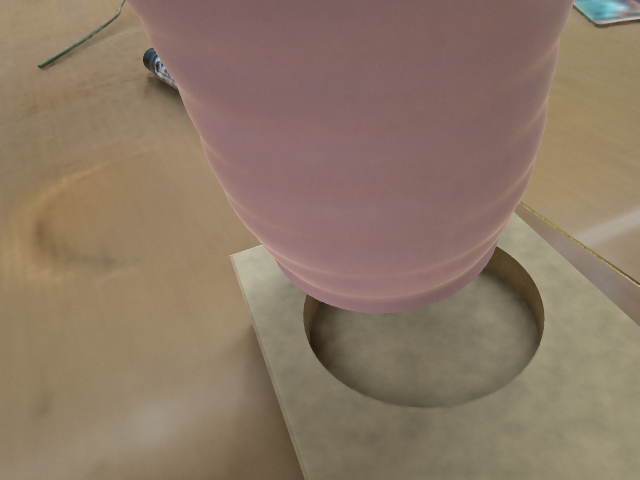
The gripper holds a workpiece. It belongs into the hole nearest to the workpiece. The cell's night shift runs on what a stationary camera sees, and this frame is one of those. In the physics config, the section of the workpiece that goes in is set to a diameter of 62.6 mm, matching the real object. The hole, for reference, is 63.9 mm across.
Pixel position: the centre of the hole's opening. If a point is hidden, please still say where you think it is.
[418, 302]
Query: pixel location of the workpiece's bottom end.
[381, 220]
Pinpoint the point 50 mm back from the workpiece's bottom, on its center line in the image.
[369, 47]
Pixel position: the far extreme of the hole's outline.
[411, 227]
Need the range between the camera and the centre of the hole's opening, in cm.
14.9 cm
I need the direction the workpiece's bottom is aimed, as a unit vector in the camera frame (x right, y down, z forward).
[0.13, 0.65, 0.75]
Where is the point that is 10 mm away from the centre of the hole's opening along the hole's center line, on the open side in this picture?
[417, 277]
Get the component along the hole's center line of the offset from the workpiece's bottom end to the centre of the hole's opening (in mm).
21 mm
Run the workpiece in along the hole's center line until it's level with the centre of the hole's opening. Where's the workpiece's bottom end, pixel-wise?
[385, 276]
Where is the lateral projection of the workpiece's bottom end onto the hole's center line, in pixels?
[416, 245]
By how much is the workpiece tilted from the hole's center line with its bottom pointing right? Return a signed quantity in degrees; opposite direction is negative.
-1
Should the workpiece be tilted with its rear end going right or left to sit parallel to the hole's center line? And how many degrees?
Left, 1°
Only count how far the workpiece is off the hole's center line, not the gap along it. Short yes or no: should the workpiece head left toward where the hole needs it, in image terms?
No
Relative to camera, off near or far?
Far
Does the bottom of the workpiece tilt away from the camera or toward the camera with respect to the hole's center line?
Away
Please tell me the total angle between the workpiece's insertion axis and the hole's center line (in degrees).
8°
